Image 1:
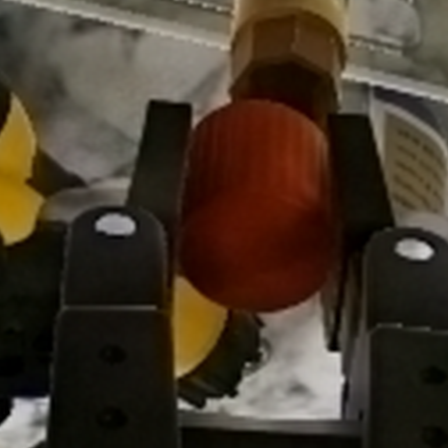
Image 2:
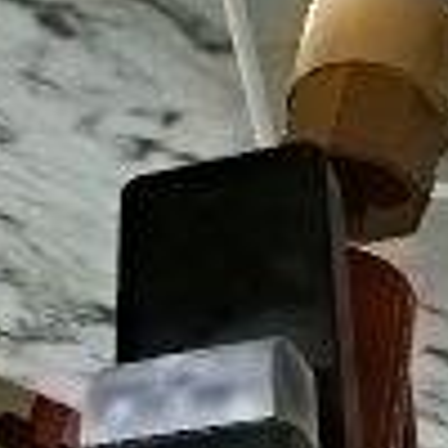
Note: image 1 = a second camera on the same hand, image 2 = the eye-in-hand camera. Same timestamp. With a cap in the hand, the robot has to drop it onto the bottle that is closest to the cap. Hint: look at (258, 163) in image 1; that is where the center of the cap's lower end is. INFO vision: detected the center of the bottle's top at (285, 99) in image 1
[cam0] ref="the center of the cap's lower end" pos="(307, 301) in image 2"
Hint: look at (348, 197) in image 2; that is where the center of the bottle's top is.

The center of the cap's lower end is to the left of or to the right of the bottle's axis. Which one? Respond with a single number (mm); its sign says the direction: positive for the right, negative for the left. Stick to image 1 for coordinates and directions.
-3.5

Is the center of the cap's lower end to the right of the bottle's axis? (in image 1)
No

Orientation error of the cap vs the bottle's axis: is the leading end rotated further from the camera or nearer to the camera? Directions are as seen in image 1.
Further

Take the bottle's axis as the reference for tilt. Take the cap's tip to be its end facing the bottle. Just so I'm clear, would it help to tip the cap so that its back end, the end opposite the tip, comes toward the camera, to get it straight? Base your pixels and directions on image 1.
No

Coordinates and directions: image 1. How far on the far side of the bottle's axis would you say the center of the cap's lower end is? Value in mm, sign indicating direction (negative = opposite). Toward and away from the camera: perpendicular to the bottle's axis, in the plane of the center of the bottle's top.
0.4
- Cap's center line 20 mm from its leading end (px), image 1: (255, 242)
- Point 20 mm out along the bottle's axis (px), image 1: (280, 179)
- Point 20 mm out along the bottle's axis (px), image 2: (315, 349)
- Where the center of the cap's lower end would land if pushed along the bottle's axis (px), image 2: (335, 179)
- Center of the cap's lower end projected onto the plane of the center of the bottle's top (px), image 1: (263, 99)

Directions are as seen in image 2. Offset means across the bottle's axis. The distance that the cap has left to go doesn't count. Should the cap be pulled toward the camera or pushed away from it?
pushed

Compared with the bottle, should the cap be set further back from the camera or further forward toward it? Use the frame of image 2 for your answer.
Further back
